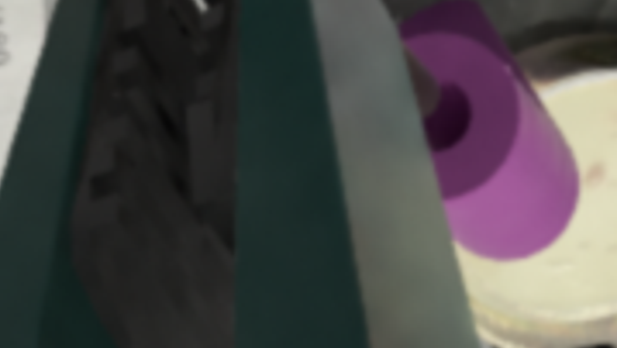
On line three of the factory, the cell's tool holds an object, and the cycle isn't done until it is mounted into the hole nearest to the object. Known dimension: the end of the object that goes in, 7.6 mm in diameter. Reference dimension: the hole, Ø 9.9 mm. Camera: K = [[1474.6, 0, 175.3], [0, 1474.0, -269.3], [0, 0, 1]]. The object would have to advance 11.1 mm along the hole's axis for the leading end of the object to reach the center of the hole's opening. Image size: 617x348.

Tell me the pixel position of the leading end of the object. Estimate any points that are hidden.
(420, 98)
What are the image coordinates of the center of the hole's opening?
(434, 114)
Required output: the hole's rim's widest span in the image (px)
75
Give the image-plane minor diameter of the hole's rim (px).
71
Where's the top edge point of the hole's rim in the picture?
(431, 78)
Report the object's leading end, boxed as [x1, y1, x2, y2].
[397, 75, 443, 122]
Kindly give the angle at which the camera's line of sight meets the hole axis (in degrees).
23
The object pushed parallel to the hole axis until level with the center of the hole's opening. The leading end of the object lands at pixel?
(444, 123)
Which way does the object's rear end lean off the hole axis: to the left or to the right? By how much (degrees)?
Hard to tell from this view: somewhere between 6 degrees left and 29 degrees right. A closer look or another angle would help.
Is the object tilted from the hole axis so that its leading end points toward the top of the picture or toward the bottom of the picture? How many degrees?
Hard to tell from this view: probably between 16 degrees up and 20 degrees down. I'd look again from closer, or from another side.
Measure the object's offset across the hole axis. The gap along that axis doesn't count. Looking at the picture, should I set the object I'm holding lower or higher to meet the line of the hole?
higher
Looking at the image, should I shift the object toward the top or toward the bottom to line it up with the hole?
Shift it toward the top of the image.
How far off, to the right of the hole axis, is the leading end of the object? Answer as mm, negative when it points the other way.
1.3
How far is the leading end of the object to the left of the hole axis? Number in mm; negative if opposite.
-1.3
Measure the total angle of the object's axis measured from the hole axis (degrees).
1
